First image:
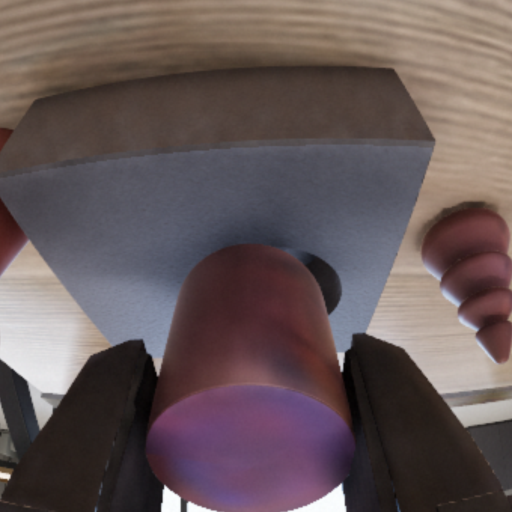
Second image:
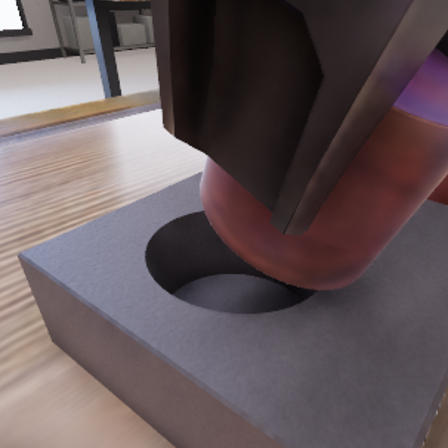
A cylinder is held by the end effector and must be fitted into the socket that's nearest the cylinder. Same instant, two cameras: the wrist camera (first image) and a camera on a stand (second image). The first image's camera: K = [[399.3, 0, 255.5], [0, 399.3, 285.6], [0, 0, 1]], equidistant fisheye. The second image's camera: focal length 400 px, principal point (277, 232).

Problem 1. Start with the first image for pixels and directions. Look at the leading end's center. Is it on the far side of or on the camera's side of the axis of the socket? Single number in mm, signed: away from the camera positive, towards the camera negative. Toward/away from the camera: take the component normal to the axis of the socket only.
-10.6

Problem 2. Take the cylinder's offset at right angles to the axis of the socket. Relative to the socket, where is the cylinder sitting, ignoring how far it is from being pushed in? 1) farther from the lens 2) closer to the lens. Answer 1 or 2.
2

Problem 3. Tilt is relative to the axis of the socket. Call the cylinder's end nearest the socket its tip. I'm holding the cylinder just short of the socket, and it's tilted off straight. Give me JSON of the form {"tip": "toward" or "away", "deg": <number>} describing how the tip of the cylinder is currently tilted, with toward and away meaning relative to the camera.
{"tip": "away", "deg": 24}

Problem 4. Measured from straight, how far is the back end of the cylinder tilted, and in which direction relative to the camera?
24°, toward the camera

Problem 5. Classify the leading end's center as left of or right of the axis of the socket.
left

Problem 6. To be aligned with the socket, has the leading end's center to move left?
no

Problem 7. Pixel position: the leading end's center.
(250, 319)

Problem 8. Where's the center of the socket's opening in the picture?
(270, 299)

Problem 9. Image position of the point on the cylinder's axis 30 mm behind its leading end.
(249, 419)

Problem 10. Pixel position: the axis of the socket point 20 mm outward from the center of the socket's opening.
(272, 367)

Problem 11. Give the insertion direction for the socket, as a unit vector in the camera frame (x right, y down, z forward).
[-0.01, -0.84, 0.54]

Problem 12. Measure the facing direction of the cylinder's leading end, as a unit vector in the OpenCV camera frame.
[0.00, -0.54, 0.84]

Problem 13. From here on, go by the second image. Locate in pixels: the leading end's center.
(285, 216)

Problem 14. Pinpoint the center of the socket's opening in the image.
(235, 251)

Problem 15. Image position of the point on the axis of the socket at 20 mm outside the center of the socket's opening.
(232, 176)

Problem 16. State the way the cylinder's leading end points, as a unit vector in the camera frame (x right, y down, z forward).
[-0.35, 0.62, 0.70]

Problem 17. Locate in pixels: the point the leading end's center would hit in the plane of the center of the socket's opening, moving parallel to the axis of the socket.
(283, 258)

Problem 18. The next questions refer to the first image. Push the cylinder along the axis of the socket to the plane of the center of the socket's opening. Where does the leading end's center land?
(250, 278)
